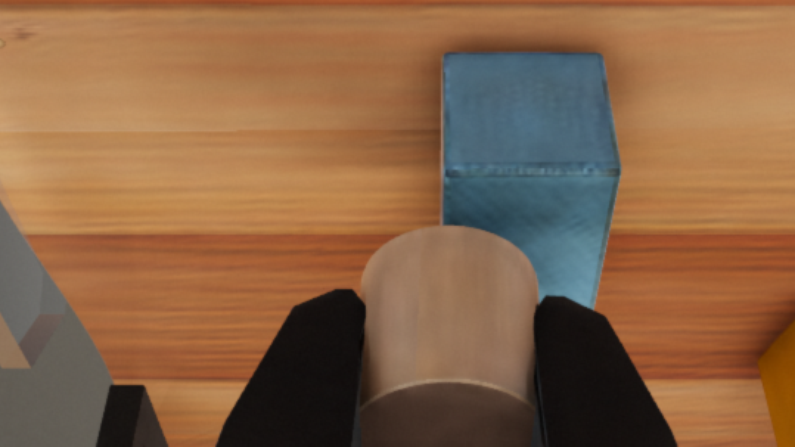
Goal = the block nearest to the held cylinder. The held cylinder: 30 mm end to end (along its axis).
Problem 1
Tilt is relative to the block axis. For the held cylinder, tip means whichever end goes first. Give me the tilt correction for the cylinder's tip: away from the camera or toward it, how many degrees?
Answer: Toward the camera, 6°
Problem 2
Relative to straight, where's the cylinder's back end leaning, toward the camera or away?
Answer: It's leaning toward the camera.
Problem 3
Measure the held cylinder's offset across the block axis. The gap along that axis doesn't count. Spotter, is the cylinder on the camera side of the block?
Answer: Yes
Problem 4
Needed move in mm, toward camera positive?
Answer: -13 mm
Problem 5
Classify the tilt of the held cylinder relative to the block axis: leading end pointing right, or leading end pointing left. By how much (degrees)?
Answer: Right, 1°
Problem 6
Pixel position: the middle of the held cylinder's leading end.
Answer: (449, 285)
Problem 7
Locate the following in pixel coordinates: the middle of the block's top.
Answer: (521, 284)
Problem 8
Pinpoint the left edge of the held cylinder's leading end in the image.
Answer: (362, 287)
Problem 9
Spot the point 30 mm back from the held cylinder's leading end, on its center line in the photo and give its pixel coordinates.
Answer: (447, 441)
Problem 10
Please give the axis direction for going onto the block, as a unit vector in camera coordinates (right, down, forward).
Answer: [0.00, -0.75, 0.67]
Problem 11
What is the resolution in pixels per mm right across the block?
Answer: 5.6
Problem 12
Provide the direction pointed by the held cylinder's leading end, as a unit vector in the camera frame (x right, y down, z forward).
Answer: [0.02, -0.68, 0.74]
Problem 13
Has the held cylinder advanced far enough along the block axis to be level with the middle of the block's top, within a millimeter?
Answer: No
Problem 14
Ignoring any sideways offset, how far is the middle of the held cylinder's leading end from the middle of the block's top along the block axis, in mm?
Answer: 9 mm
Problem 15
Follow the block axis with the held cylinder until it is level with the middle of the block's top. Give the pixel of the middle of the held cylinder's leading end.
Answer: (448, 242)
